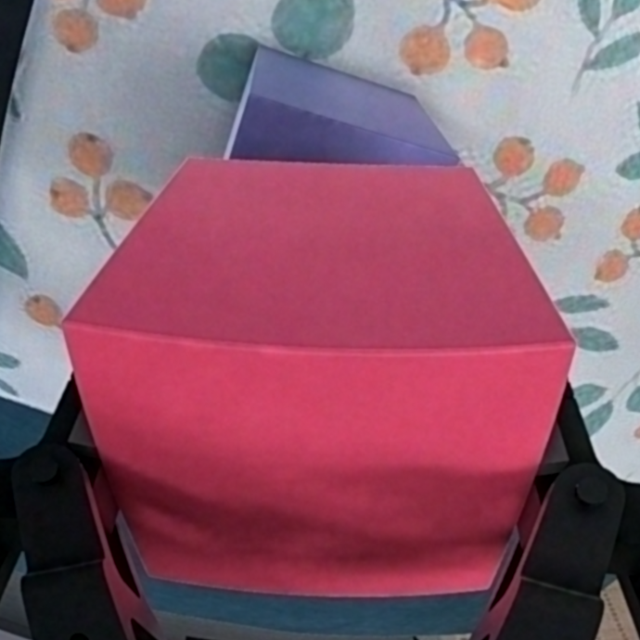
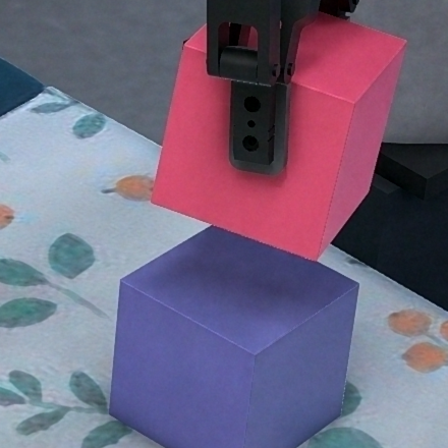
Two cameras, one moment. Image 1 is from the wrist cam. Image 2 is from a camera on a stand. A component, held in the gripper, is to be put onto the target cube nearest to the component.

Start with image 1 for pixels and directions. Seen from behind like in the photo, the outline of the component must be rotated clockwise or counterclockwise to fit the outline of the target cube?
clockwise

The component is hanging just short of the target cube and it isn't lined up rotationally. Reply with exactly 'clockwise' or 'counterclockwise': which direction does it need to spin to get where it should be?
clockwise

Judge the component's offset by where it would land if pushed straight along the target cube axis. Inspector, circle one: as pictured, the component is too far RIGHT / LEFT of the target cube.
Left

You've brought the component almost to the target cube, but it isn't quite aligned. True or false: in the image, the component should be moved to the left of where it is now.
False

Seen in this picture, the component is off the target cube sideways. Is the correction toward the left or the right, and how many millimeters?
Toward the right, 1.0 mm

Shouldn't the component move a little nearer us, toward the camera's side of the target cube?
No

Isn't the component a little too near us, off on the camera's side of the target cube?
Yes

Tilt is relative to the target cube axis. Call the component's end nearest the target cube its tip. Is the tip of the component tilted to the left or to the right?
The tip is tilted to the right.

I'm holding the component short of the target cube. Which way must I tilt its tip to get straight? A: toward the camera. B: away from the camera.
A

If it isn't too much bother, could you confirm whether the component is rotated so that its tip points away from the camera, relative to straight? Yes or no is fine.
Yes
